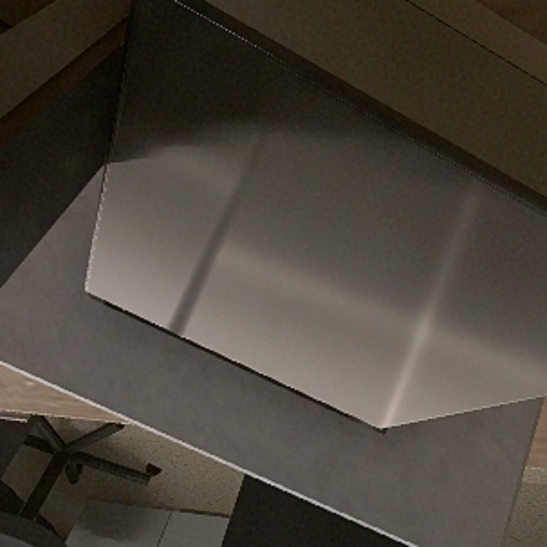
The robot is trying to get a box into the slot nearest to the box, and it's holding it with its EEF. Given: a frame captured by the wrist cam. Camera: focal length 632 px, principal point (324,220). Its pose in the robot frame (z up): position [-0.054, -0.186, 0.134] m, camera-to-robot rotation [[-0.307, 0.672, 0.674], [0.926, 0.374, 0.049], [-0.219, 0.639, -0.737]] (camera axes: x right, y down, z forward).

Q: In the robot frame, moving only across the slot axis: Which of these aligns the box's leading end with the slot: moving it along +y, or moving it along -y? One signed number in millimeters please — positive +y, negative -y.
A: +1.9
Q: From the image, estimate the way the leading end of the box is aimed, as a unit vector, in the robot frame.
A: [0.94, -0.16, -0.31]
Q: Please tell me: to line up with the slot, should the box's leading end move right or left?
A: right
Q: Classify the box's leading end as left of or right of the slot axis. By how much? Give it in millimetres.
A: left, 2.4 mm
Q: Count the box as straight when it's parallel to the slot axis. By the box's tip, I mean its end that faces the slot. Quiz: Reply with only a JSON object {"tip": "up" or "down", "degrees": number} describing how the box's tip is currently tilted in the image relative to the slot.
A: {"tip": "down", "degrees": 7.2}
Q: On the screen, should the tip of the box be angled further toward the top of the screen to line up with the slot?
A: Yes
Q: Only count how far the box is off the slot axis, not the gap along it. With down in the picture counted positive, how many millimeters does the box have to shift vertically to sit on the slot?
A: -1.1 mm
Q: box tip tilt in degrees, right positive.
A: -6.5
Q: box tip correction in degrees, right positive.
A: 6.5
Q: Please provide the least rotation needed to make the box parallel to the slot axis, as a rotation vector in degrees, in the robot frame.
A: [2, 9, 3]
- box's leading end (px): (255,323)
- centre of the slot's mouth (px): (262,321)
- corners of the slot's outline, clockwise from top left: (138,205), (418,342), (385,435), (86,296)
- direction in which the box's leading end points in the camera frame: [-0.37, 0.37, 0.85]
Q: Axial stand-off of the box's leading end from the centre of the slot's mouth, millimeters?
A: Hard to tell from nearly end-on: about 0 to 11 mm. A look from the side would help.
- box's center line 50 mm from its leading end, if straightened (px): (313,284)
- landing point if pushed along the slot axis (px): (251,326)
